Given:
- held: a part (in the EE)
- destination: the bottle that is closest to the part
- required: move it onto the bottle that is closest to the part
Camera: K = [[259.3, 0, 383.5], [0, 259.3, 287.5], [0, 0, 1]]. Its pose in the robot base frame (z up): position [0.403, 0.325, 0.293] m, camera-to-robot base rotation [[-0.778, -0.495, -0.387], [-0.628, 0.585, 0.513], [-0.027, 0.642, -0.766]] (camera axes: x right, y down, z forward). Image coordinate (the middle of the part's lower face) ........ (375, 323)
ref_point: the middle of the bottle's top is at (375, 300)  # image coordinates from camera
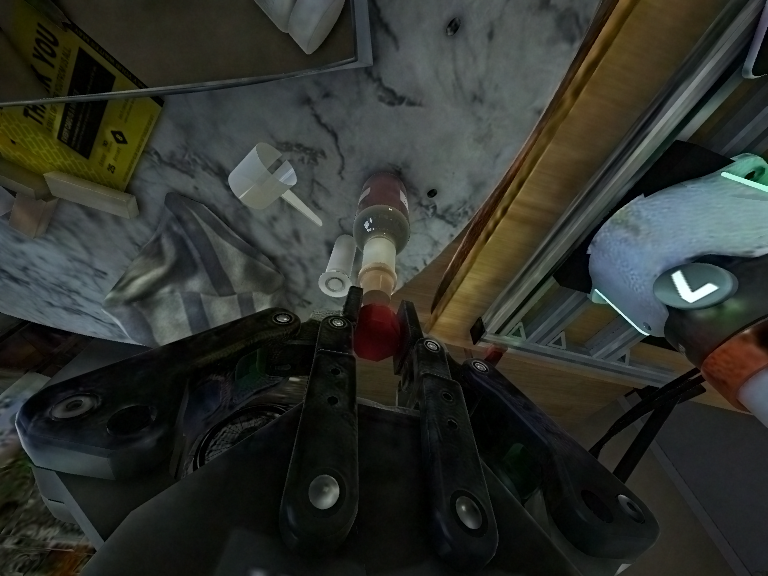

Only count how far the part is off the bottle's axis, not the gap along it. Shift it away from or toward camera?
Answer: Away
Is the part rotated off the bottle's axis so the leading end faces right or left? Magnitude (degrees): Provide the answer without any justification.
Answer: left, 1°
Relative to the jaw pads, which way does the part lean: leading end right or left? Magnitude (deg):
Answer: 0°
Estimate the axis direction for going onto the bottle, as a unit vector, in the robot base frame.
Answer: [0.00, 0.00, -1.00]
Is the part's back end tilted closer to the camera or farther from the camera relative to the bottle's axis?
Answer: closer
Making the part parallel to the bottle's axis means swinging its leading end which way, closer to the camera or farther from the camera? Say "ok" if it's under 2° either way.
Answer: closer
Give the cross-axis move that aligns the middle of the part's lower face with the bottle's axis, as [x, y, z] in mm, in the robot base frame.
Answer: [-4.4, 7.5, 0.0]
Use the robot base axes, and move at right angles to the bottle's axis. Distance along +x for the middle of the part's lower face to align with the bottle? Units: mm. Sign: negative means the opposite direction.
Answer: -4.4
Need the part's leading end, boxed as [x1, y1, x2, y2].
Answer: [352, 303, 398, 342]
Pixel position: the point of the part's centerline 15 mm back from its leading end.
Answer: (374, 341)
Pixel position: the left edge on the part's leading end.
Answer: (351, 322)
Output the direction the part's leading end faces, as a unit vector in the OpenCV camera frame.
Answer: [-0.01, -0.44, 0.90]
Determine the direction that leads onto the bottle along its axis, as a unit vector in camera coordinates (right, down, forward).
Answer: [0.03, -0.64, 0.77]
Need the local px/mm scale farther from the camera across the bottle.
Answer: 1.2
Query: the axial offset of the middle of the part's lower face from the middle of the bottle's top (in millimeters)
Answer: 26.5 mm
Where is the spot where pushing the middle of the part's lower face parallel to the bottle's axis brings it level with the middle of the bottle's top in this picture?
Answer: (377, 290)
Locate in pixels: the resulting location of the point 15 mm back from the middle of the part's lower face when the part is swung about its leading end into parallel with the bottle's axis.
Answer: (373, 347)
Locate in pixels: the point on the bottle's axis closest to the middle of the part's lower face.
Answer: (373, 334)
